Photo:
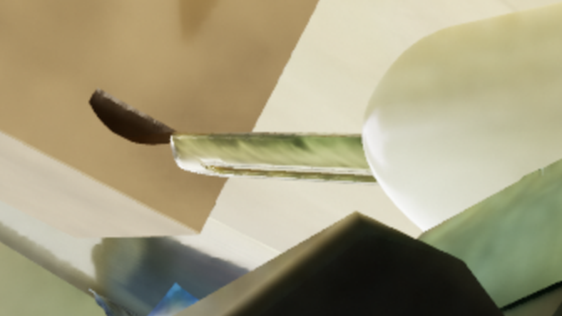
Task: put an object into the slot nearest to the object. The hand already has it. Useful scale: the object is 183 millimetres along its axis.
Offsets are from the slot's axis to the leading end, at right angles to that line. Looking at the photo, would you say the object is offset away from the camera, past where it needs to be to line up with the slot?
Yes
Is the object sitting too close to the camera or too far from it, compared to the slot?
Too far
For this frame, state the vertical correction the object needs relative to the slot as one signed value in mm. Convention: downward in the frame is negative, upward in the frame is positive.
+5.7 mm
